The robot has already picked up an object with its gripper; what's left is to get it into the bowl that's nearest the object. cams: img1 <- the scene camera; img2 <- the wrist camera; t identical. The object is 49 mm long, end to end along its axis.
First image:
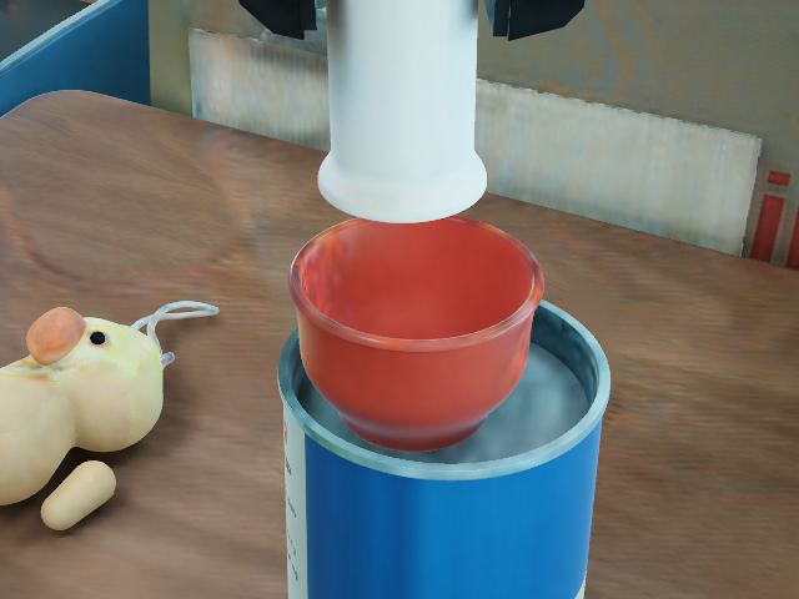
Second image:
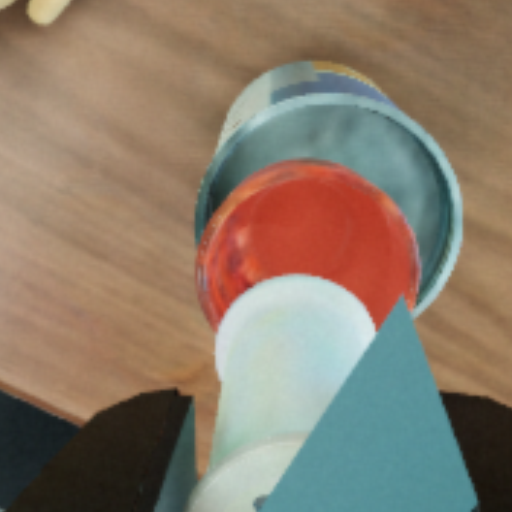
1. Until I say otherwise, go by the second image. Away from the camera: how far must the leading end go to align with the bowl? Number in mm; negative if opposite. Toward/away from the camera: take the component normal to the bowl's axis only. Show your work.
The second image: leading end at (296, 350), bowl at (308, 277)
The first image: leading end at (402, 182), bowl at (415, 272)
Let g be the gap along the axis, d the offset away from the second image's camera, and s the offset to the right in the second image
s ≈ -3.5 mm
In the second image it looks 12.6 mm out along the axis: 0.39 g + 0.92 d + 0.03 s = 12.6
In the first image it looks 15.7 mm out along the axis: 0.85 g - 0.52 d + 0.09 s = 15.7
Solving: g = 21.7 mm, d = 4.6 mm
So: -4.6
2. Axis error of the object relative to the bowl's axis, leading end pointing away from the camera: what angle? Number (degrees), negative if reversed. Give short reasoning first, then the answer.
If it were straight, the object would be seen about 29° from end-on
It's seen about 28° from end-on
Its back end leans 29 - 28 = 1° towards the camera, so its leading end points away from the camera
So: 1
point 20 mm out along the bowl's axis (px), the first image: (418, 177)
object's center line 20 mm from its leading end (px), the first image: (402, 77)
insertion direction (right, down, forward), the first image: [-0.02, 0.84, 0.54]
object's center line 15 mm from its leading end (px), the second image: (298, 395)
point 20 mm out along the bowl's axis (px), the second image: (313, 321)
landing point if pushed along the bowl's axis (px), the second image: (293, 299)
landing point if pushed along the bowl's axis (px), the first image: (400, 287)
